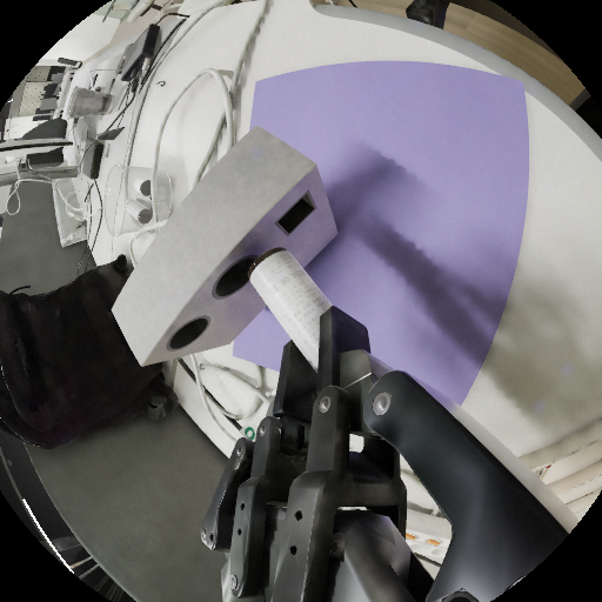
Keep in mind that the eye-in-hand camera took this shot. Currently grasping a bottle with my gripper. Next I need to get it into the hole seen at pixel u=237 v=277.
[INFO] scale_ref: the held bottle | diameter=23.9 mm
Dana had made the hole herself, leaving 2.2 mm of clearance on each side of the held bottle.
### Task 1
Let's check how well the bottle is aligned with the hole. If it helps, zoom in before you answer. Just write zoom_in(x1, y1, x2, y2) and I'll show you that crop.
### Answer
zoom_in(200, 140, 420, 360)
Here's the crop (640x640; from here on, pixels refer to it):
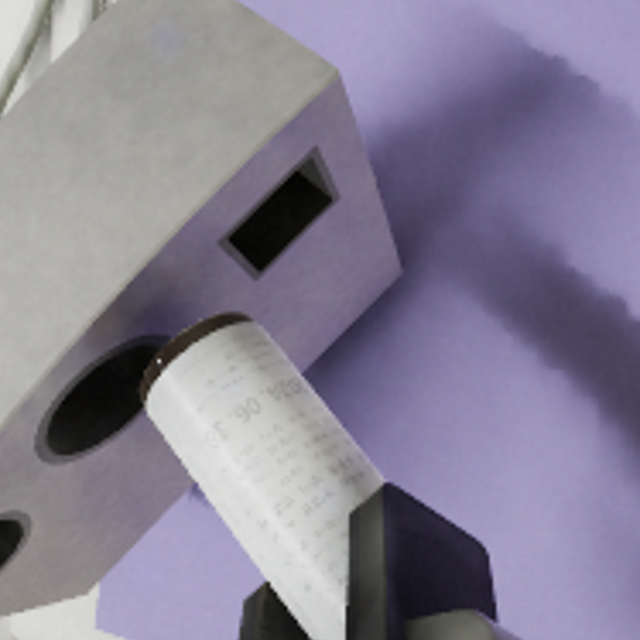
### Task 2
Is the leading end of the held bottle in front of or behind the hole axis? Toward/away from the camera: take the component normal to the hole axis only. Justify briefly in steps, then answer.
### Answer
Leading end at (194, 356), hole at (108, 401)
Gap along the axis ≈ 8.8 mm
Pushed straight in, it lands at (162, 322)
Its miss has a component of 22.1 px toward the viewer
Scale that way ≈ 2.37 px/mm
Offset = 22.1 / 2.37 = 9.3 mm
Answer: in front
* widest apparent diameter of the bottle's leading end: 138 px
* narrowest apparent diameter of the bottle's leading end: 57 px
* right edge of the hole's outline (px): (165, 350)
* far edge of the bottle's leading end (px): (208, 378)
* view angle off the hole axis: 66 degrees
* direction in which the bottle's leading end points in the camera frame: [-0.59, -0.77, 0.22]
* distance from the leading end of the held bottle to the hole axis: 19.1 mm
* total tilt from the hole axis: 6 degrees
